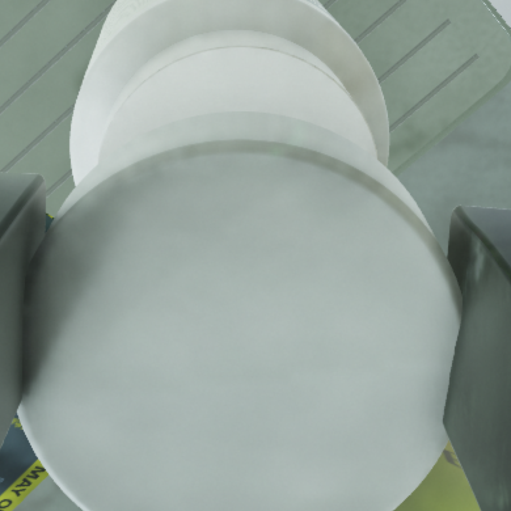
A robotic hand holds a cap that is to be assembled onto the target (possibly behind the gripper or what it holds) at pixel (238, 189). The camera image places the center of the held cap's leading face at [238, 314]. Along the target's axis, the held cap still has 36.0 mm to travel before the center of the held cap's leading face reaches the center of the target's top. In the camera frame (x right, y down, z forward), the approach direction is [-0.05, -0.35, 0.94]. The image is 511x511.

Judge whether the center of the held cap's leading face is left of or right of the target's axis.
left
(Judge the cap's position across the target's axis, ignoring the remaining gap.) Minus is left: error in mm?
-2.7 mm
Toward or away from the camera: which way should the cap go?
Toward the camera
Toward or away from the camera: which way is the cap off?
Away from the camera
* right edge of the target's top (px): [380, 164]
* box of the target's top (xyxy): [95, 46, 381, 320]
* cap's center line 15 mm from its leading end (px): [238, 367]
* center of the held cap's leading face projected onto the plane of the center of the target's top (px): [224, 216]
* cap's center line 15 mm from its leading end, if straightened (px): [247, 372]
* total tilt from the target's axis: 3.9°
